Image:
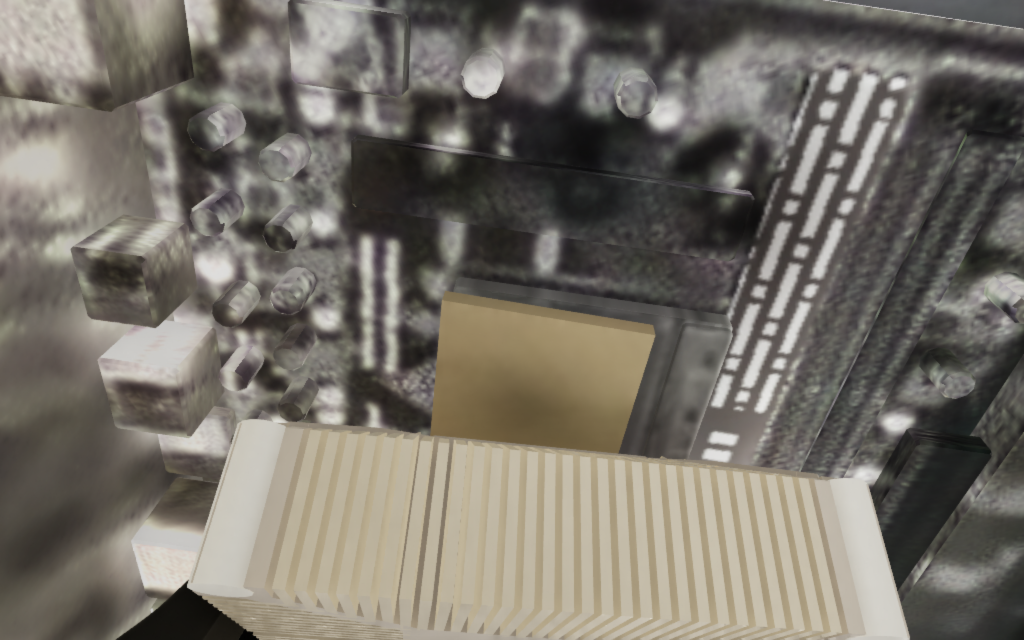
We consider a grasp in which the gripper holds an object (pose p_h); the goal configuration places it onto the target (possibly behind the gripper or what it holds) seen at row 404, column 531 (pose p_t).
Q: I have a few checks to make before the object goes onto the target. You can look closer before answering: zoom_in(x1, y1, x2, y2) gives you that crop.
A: zoom_in(250, 150, 740, 640)
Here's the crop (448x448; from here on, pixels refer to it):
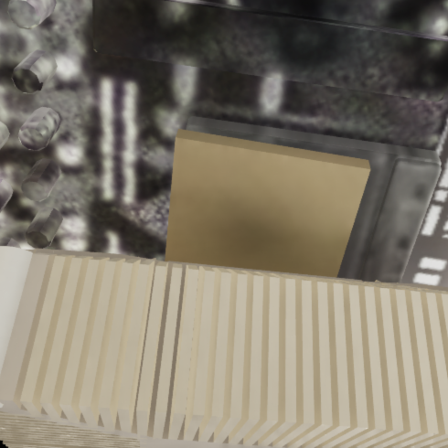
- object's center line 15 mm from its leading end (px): (249, 387)
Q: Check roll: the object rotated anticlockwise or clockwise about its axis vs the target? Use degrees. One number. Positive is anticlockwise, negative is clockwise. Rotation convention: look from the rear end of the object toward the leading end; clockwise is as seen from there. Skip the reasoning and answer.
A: -1
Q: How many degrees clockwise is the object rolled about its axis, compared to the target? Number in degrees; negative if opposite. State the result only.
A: +1
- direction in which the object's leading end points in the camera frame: [0.05, -0.83, 0.56]
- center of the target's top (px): (257, 232)
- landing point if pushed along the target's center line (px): (257, 229)
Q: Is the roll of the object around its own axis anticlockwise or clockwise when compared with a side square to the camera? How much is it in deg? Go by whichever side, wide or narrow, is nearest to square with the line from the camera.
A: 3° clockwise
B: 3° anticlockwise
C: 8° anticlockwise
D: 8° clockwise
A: D
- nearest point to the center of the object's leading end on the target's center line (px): (252, 305)
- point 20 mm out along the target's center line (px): (253, 299)
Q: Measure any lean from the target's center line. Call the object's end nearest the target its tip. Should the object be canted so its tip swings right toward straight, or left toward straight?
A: Right
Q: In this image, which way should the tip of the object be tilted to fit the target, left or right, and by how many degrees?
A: Right, 2 degrees
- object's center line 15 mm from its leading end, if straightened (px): (247, 369)
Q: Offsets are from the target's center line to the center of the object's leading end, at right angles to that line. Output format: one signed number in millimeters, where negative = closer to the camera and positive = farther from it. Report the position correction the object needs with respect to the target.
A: 0.8
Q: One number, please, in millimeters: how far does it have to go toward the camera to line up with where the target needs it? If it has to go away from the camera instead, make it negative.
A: -0.8 mm
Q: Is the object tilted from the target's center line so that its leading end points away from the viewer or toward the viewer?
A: toward
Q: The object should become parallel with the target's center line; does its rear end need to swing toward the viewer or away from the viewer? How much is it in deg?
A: 25° toward
